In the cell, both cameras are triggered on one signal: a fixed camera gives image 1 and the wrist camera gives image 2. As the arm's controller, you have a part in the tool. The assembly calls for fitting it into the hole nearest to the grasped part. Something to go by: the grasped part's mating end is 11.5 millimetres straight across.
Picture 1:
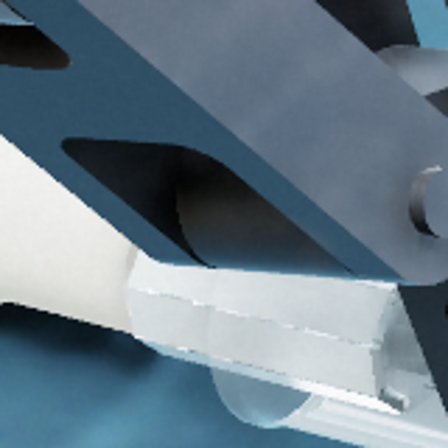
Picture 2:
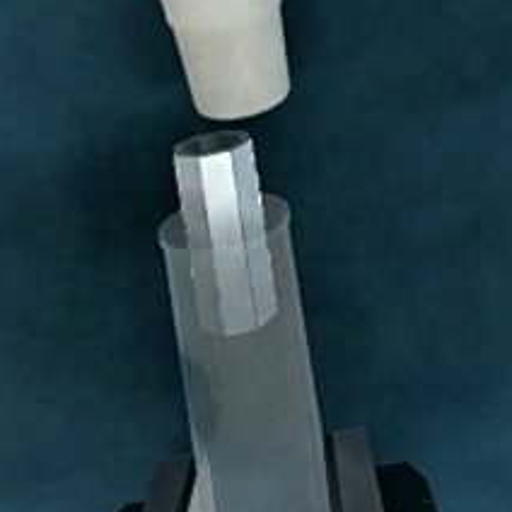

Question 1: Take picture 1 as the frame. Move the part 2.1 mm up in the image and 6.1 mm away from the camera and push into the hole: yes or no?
No. Swing the part's rear end 4° down in the image and 7° away from the camera, pivoting on its leading end. Then make that move, and push it straight in.
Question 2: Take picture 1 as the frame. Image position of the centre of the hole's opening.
(166, 251)
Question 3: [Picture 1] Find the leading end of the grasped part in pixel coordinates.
(172, 280)
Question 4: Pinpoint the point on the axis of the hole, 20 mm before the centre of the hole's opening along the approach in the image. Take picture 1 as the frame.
(371, 321)
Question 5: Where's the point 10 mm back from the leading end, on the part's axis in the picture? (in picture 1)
(270, 304)
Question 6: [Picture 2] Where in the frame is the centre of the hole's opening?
(243, 99)
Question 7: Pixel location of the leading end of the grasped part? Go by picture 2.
(211, 143)
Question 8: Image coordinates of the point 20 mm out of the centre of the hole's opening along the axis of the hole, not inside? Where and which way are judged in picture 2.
(269, 223)
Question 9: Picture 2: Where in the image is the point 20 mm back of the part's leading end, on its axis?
(233, 281)
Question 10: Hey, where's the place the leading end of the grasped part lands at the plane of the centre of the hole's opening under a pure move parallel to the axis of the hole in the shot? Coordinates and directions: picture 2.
(205, 113)
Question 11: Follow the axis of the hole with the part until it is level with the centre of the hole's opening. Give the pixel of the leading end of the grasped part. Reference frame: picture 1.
(125, 264)
